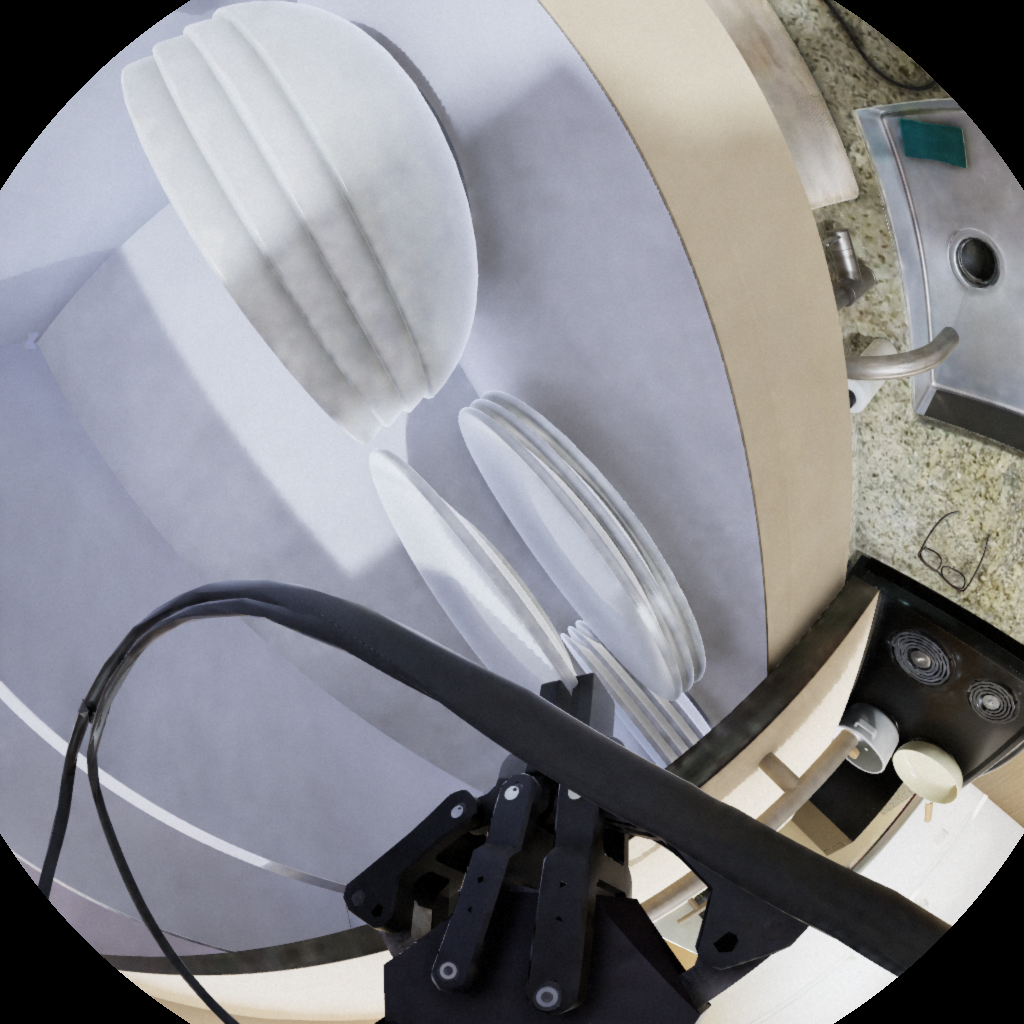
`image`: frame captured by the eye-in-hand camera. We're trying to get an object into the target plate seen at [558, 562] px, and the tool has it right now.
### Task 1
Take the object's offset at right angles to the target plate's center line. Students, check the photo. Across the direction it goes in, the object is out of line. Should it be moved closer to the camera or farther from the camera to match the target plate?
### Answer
Farther
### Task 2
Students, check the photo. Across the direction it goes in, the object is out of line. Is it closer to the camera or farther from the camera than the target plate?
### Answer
Closer
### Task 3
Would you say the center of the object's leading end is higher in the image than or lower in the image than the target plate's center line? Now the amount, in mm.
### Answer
higher, 1 mm
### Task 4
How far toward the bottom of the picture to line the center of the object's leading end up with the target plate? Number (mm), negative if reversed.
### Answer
1
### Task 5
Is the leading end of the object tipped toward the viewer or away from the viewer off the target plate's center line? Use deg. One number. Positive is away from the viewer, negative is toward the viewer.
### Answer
14
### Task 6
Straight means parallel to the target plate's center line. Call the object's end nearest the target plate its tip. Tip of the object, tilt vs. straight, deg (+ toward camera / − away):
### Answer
-14°
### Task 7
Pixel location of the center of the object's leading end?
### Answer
(501, 601)
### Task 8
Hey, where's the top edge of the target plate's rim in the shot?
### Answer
(463, 434)
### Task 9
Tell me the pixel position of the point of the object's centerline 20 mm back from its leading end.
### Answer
(473, 621)
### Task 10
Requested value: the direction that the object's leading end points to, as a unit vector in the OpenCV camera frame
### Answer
[0.78, -0.52, 0.34]
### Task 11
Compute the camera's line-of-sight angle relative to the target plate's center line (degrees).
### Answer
83°
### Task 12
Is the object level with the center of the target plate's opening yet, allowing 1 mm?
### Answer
no
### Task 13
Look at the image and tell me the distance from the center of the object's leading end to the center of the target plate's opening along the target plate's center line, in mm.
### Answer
43 mm
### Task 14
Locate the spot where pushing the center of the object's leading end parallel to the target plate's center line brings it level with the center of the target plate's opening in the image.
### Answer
(560, 559)
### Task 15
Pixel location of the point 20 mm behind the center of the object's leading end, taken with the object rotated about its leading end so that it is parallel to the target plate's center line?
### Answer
(473, 621)
